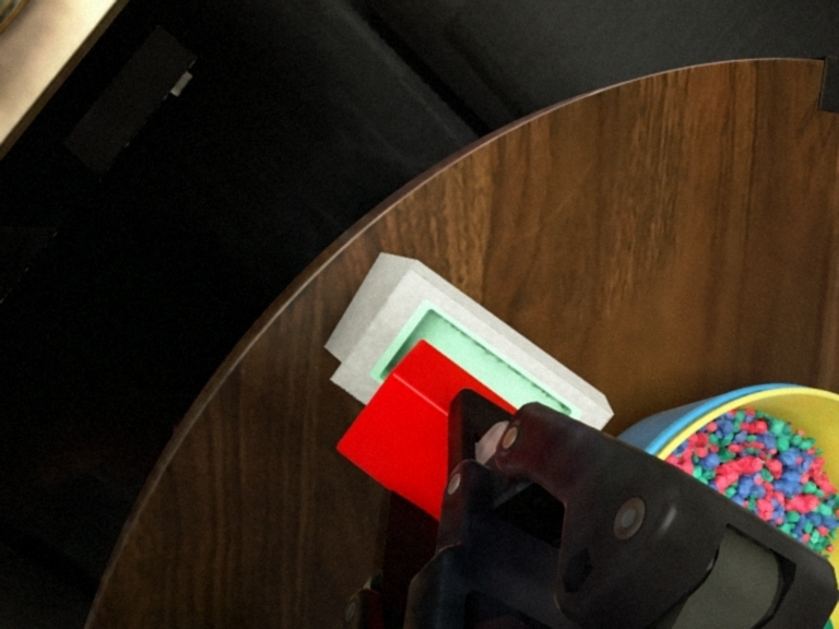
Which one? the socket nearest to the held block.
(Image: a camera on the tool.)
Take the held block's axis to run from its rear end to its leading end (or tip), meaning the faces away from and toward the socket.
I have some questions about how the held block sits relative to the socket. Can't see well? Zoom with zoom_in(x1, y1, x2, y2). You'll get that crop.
zoom_in(270, 210, 600, 540)
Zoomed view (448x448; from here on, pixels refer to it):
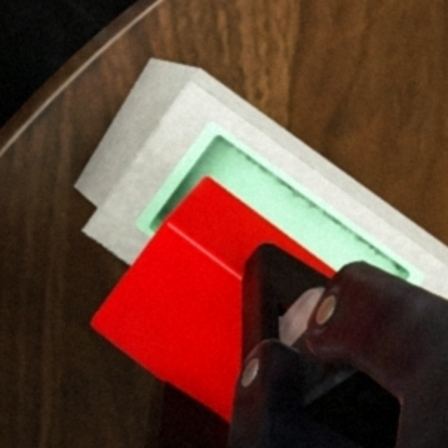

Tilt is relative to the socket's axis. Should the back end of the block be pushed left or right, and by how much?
Right, 9.0°

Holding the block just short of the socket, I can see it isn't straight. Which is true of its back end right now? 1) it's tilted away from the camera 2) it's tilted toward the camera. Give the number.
1

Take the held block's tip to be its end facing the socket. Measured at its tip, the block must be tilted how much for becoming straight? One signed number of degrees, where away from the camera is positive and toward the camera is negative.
+6.4°

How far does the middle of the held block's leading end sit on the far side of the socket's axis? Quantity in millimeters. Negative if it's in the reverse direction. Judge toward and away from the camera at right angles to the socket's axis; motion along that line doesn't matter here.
-0.3

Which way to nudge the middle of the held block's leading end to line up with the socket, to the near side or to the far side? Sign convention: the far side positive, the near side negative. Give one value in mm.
0.3

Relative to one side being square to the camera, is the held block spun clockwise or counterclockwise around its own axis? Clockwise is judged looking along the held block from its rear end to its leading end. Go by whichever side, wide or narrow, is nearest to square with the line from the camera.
clockwise

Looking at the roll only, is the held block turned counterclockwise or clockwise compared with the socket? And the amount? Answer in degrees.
0.5° counterclockwise

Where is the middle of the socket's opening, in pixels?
(278, 250)

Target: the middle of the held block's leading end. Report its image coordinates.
(280, 305)

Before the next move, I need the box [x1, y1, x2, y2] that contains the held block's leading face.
[135, 171, 436, 434]

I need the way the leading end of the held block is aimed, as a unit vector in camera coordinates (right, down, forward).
[0.27, -0.26, 0.93]

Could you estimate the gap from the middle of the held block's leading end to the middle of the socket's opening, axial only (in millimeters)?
43.1

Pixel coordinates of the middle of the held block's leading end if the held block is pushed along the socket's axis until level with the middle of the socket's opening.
(285, 249)
